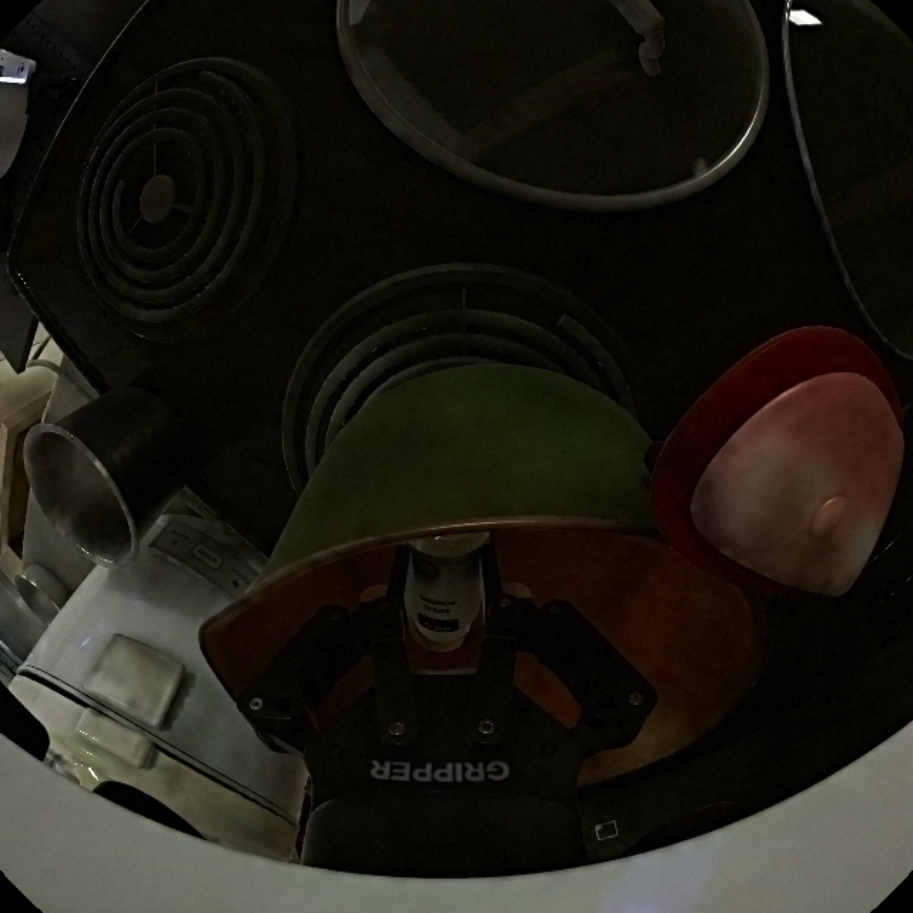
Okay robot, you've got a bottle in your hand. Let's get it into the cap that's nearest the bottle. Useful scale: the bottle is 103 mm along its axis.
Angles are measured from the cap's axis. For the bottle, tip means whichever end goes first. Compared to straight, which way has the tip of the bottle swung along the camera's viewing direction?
Away from the camera
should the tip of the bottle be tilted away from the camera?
no
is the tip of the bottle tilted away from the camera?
yes
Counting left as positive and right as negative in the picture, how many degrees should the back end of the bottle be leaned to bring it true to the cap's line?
-8°
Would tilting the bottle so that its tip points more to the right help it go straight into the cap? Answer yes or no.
no
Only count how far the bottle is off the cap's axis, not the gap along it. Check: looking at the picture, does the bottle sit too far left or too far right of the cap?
Too far right
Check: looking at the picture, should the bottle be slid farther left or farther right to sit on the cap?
Farther left
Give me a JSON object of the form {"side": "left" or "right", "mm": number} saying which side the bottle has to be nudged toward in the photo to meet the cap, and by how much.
{"side": "left", "mm": 1.8}
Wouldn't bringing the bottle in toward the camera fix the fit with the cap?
No
